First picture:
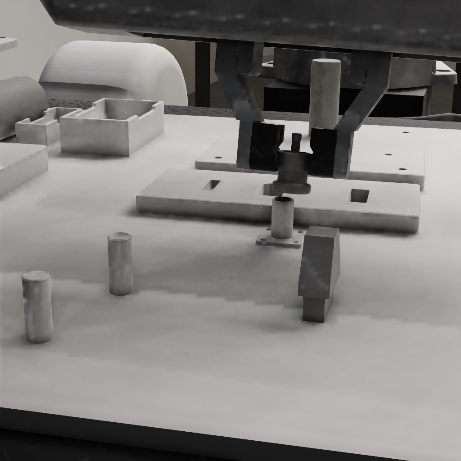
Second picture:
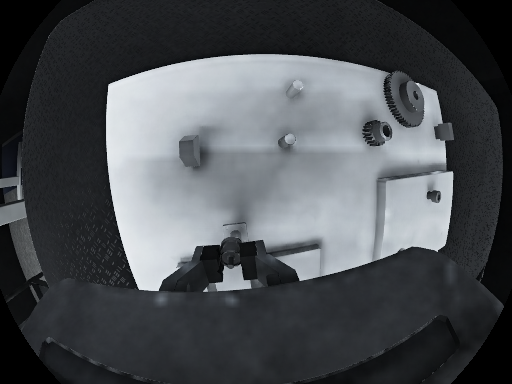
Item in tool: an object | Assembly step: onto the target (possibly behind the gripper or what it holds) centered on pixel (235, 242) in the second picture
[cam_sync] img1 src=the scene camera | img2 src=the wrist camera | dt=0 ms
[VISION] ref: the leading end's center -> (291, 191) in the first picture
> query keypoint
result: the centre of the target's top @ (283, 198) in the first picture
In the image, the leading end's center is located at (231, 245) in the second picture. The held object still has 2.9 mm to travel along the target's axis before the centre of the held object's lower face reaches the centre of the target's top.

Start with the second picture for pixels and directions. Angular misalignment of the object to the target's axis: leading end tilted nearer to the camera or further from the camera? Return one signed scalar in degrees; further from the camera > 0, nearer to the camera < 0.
-9
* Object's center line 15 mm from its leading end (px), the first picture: (295, 152)
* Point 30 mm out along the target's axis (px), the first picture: (285, 120)
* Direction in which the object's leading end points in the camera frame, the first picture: [-0.09, 0.98, 0.17]
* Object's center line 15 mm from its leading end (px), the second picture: (231, 259)
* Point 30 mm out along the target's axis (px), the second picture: (236, 264)
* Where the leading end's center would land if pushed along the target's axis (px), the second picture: (231, 244)
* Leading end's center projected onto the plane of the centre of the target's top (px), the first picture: (290, 198)
